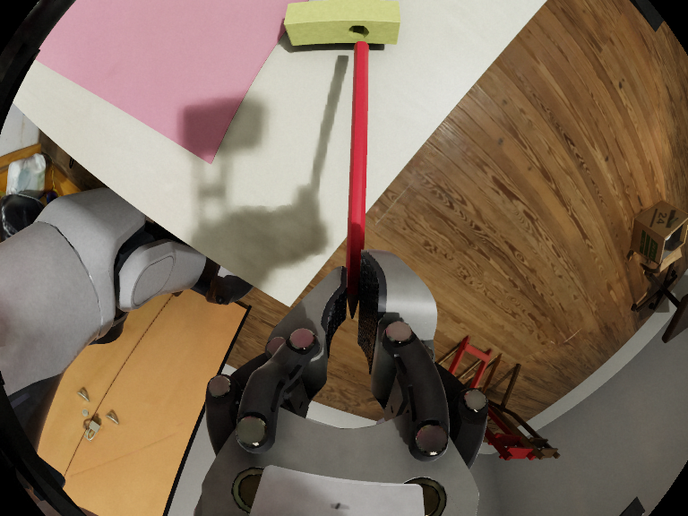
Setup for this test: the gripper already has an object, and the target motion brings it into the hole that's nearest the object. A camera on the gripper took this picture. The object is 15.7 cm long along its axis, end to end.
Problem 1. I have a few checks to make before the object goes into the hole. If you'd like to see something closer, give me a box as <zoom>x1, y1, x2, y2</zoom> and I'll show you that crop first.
<zoom>310, 10, 410, 110</zoom>
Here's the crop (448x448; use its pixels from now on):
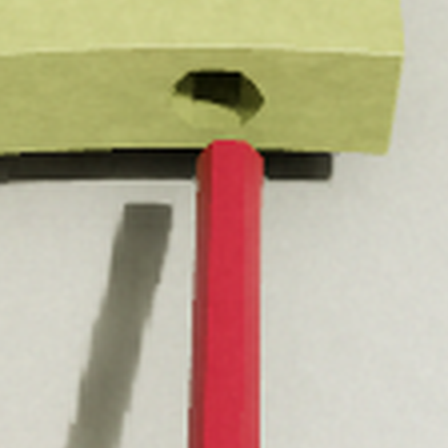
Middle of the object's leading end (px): (229, 158)
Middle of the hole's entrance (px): (215, 99)
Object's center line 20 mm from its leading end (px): (227, 266)
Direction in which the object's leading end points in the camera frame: [0.04, -1.00, -0.03]

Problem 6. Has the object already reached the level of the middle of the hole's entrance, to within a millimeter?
No
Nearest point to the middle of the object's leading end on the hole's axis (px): (214, 150)
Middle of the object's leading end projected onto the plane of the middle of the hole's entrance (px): (230, 107)

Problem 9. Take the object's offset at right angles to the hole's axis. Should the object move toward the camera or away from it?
toward

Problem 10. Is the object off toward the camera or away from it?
away
